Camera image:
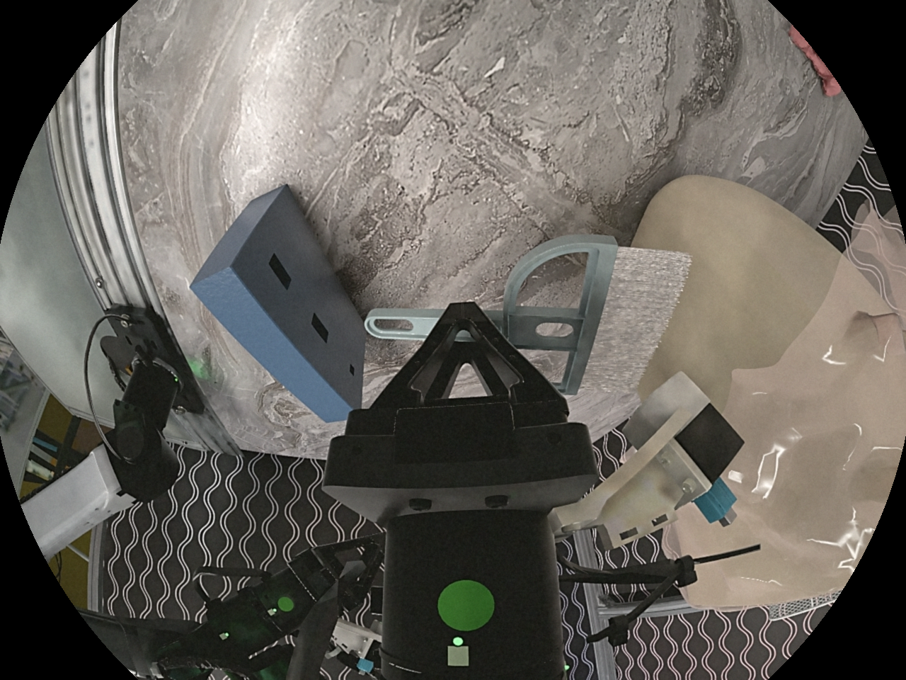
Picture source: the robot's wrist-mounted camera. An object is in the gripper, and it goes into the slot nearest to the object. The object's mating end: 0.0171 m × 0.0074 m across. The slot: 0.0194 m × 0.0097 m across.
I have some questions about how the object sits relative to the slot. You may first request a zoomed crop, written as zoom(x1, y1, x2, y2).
zoom(270, 250, 430, 410)
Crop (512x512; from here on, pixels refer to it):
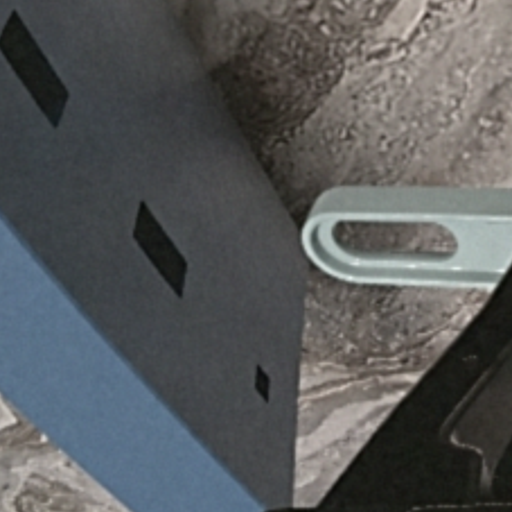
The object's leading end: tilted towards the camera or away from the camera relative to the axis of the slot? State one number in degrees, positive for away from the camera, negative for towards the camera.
10
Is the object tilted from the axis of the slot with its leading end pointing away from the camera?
yes
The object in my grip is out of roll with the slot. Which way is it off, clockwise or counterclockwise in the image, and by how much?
Clockwise, by 5°.
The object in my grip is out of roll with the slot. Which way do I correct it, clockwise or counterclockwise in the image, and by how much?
Counterclockwise, by 5°.
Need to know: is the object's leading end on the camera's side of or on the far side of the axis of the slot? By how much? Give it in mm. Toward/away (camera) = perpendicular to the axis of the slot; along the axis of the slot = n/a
4.0 mm to the camera's side
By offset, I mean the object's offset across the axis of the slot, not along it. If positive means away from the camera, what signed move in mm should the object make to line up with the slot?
+4.0 mm
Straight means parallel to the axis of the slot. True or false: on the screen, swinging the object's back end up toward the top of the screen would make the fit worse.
False
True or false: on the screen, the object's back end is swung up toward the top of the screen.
False
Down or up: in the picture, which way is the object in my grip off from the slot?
down
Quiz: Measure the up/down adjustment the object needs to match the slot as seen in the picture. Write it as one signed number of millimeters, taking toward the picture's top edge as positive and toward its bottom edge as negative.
+3.9 mm
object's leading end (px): (310, 234)
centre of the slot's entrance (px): (161, 250)
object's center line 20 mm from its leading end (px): (414, 237)
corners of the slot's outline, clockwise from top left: (141, 198), (187, 263), (181, 301), (132, 236)
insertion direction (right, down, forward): [-0.97, 0.21, 0.08]
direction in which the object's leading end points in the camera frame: [-0.98, -0.04, 0.21]
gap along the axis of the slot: 31.8 mm
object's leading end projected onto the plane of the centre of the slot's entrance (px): (156, 273)
